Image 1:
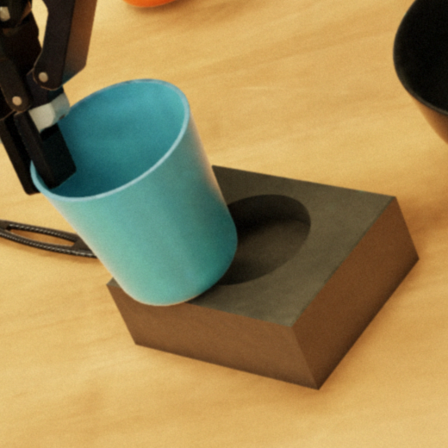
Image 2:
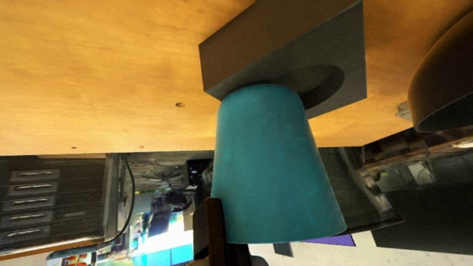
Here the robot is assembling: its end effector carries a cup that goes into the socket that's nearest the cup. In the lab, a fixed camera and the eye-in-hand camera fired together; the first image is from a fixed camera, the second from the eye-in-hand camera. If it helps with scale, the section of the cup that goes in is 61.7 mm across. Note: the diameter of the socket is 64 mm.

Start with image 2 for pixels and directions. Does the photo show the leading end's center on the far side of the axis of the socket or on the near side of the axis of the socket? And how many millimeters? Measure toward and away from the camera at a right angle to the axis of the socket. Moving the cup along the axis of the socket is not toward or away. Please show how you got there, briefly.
Image 2: leading end at [257, 103], socket at [298, 94]
Image 1: leading end at [183, 264], socket at [246, 238]
Let g be the gap along the axis, d the offset away from image 2's camera, and s the offset to the right in image 2
s ≈ -29.8 mm
In image 2 it looks -4.2 mm out along the axis: 0.88 g + 0.46 d + 0.05 s = -4.2
In image 1 it looks 0.8 mm out along the axis: 0.81 g - 0.53 d + 0.24 s = 0.8
Solving: g = 2.6 mm, d = -11.0 mm
Answer: 11.0 mm to the near side
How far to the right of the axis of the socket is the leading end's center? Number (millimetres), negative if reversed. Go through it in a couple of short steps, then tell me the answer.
Leading end at [257, 103], socket at [298, 94]
Gap along the axis ≈ 2.8 mm
Pushed straight in, it lands at [256, 100]
Its miss has a component of 41.5 px left
Scale that way ≈ 1.39 px/mm
Offset = 41.5 / 1.39 = 29.9 mm
Answer: -29.9
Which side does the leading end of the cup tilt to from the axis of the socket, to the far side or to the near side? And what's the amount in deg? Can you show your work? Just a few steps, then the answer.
If it were straight, the cup would be seen about 61° from end-on
It's seen about 63° from end-on
Its rear end leans 63 - 61 = 2° to the far side, so its leading end points to the near side
Answer: 2° to the near side
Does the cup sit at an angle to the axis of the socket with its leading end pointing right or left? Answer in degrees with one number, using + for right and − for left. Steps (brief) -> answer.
Leading end at [257, 103]
50 mm back along its center line: [266, 172]
If it were straight, that would be at [273, 170]
The difference has a component of 7.2 px left
At about 1.56 px/mm, that's 7.2 / 1.56 = 4.6 mm
Its rear end leans asin(4.6 / 50) = 5° that way, so its leading end points right
Answer: +5
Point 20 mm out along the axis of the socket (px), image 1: [232, 206]
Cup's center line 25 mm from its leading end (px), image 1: [161, 227]
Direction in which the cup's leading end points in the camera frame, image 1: [0.38, 0.72, 0.59]
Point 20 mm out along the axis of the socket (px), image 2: [306, 118]
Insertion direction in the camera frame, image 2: [-0.16, -0.92, 0.37]
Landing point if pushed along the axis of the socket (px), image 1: [185, 268]
